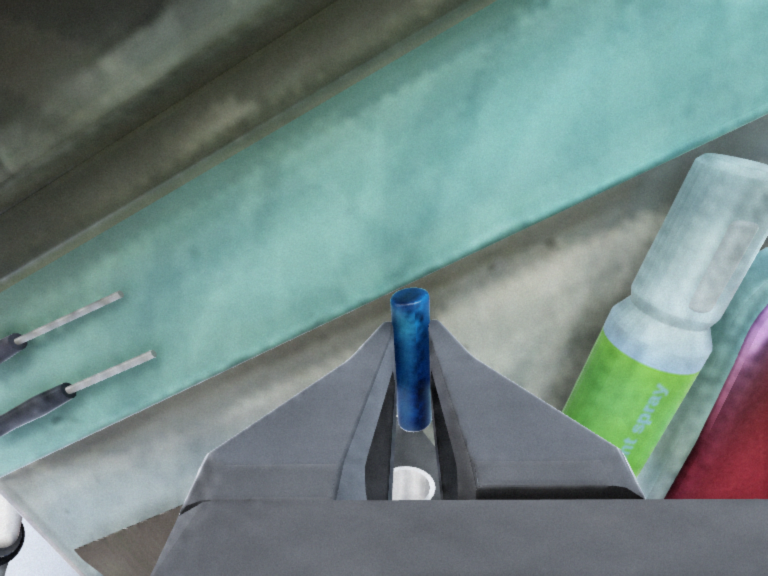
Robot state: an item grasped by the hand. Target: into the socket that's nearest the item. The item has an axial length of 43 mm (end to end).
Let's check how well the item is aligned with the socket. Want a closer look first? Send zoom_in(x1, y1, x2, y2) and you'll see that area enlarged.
zoom_in(310, 290, 580, 560)
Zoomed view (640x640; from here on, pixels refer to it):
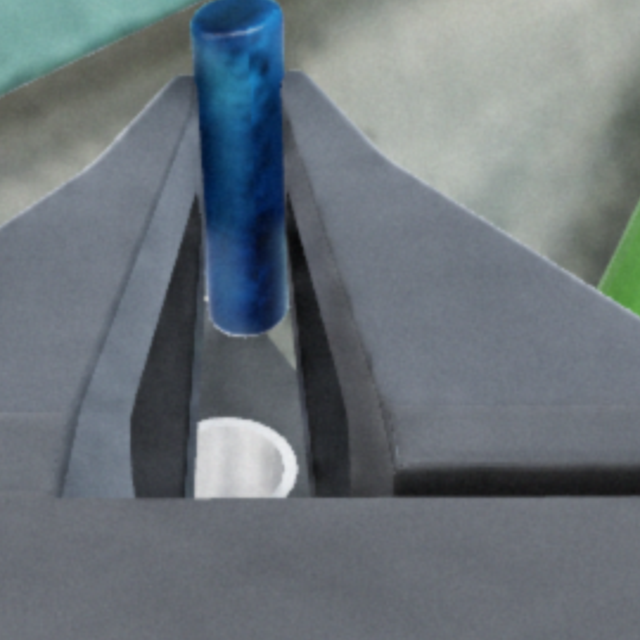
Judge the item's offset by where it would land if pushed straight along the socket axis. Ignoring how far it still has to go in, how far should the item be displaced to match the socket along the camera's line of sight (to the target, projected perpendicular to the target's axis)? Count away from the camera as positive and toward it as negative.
-3 mm
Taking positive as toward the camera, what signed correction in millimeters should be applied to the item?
+3 mm
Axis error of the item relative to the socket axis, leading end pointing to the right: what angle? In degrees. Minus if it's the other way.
3
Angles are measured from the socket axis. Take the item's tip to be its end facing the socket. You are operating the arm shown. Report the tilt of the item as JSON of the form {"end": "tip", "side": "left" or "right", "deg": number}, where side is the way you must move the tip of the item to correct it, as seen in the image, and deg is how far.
{"end": "tip", "side": "left", "deg": 3}
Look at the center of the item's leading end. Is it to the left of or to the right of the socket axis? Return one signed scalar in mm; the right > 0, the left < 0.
3
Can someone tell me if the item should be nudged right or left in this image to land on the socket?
It should be nudged left.
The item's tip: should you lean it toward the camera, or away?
toward
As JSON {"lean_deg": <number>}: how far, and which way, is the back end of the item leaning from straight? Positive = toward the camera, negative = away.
{"lean_deg": 5}
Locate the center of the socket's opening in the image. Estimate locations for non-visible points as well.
[223, 467]
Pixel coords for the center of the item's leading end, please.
[249, 312]
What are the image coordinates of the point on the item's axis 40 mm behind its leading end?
[234, 33]
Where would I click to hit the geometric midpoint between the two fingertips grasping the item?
[241, 116]
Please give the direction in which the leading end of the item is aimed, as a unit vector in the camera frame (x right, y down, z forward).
[0.07, 0.90, 0.42]
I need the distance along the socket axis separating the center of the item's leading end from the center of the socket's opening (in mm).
23 mm
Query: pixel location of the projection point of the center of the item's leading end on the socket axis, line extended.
[224, 324]
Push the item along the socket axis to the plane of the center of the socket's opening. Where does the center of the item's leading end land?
[247, 454]
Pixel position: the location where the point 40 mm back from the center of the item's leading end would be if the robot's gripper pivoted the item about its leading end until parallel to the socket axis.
[253, 19]
